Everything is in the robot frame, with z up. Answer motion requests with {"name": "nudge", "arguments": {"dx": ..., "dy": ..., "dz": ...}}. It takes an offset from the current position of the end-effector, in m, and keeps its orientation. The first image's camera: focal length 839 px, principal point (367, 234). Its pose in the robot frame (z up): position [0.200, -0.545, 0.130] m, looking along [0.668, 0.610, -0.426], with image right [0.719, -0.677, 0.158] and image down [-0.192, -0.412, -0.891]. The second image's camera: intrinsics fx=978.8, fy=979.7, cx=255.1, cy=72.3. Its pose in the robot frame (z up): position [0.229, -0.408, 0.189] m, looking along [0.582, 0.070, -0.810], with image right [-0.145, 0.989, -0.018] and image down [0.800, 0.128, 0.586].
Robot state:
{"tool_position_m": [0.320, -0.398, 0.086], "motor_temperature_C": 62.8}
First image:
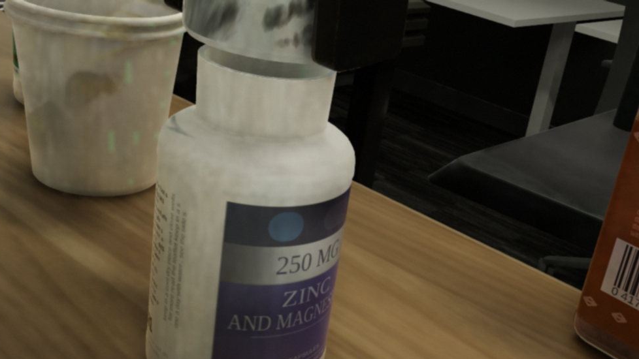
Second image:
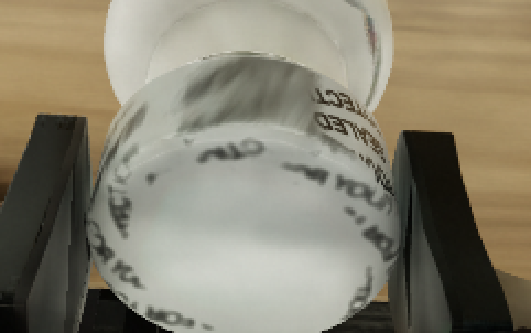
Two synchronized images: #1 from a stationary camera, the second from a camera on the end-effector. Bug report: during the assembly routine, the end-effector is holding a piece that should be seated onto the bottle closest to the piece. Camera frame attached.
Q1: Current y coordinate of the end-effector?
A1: -0.398
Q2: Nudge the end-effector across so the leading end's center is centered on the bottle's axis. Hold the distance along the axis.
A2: {"name": "nudge", "arguments": {"dx": 0.000, "dy": 0.000, "dz": 0.000}}
